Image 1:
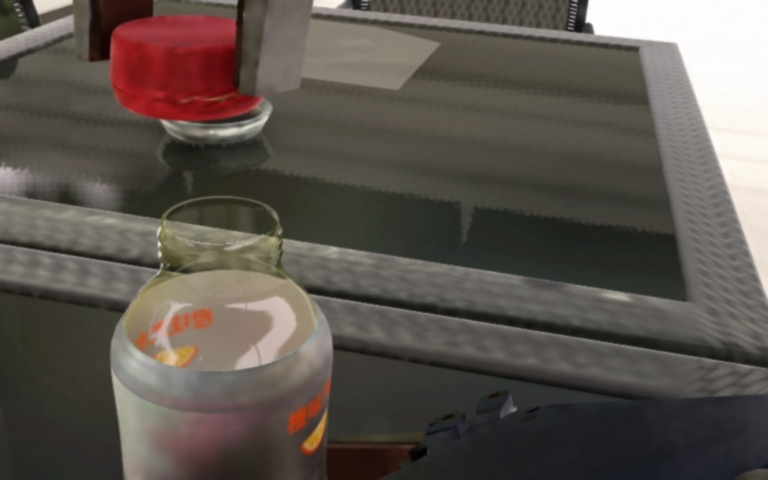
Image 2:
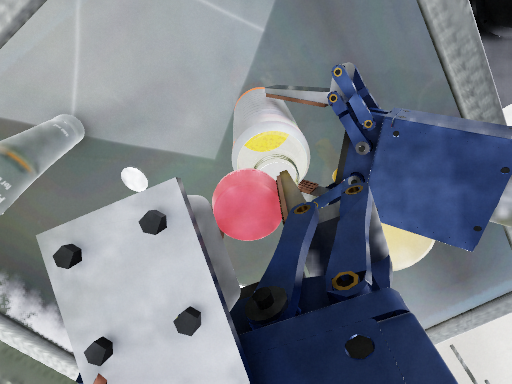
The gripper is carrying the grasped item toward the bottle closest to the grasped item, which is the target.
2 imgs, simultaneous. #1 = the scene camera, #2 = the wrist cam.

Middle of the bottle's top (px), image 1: (220, 219)
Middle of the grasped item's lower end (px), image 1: (191, 99)
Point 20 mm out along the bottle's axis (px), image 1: (218, 145)
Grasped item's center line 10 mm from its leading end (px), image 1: (189, 61)
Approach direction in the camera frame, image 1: [-0.06, 0.90, 0.44]
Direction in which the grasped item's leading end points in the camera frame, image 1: [-0.06, 0.89, 0.45]
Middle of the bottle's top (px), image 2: (276, 182)
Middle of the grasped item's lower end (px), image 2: (247, 196)
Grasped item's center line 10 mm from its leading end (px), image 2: (248, 205)
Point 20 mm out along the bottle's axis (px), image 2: (279, 197)
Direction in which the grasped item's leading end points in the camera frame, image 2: [-0.05, -0.49, 0.87]
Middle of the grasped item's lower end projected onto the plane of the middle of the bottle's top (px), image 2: (246, 176)
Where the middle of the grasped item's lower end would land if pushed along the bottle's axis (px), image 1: (195, 190)

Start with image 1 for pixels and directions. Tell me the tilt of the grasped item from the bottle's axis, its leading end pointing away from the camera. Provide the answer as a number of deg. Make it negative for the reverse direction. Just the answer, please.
0

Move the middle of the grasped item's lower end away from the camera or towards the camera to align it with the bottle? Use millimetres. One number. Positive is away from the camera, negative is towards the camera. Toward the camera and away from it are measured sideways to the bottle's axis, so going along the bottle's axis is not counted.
-18.9

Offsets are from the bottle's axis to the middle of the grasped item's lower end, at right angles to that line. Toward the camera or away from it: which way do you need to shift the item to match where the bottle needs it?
Toward

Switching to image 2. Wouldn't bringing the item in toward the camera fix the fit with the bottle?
No

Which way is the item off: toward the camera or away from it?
Toward the camera, 7.0 mm.
